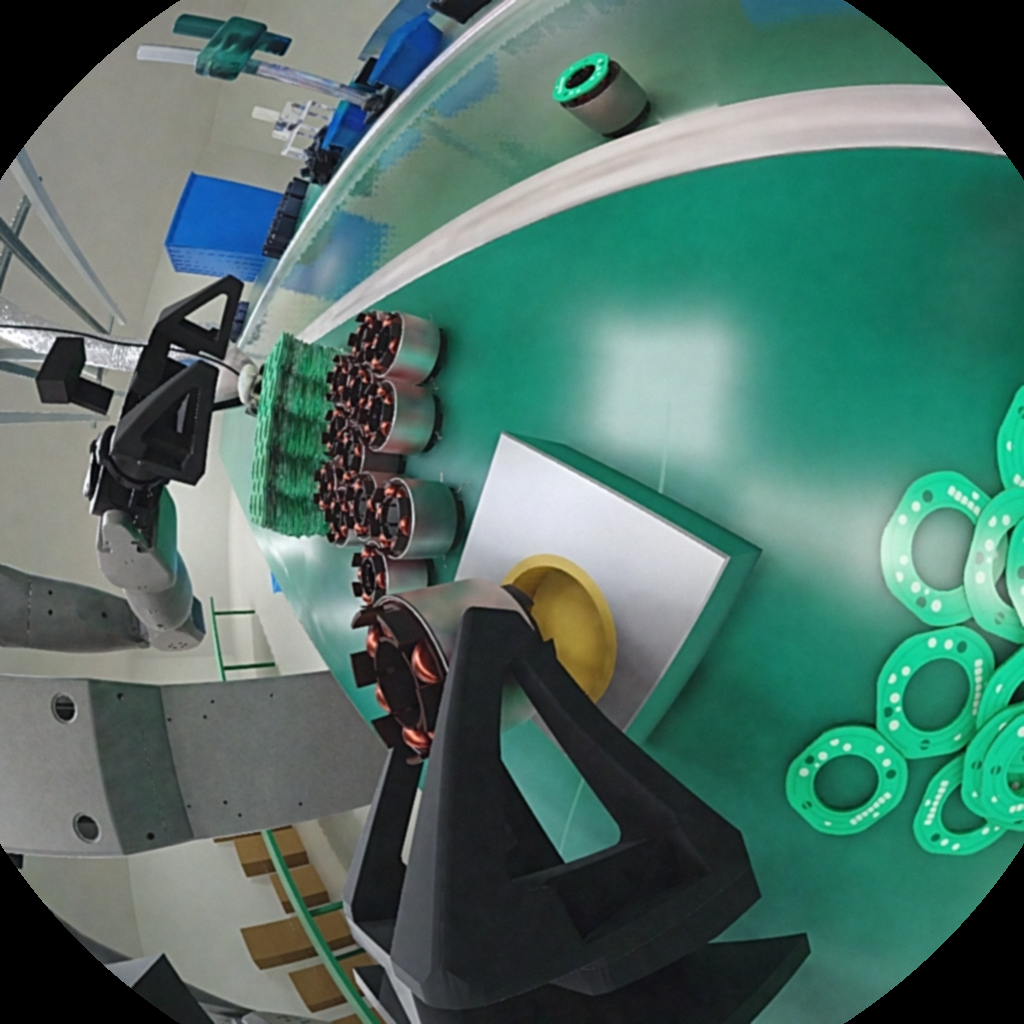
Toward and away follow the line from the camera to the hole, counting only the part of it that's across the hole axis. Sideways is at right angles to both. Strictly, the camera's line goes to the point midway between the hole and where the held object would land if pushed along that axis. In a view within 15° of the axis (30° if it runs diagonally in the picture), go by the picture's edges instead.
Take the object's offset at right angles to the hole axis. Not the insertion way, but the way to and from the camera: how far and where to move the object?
3.2 mm farther from the camera
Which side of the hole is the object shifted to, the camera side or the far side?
The camera side, 3.2 mm.
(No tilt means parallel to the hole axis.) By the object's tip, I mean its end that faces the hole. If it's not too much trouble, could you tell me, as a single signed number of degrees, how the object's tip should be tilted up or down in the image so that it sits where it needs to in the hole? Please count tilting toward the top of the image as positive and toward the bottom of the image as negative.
-5.6°
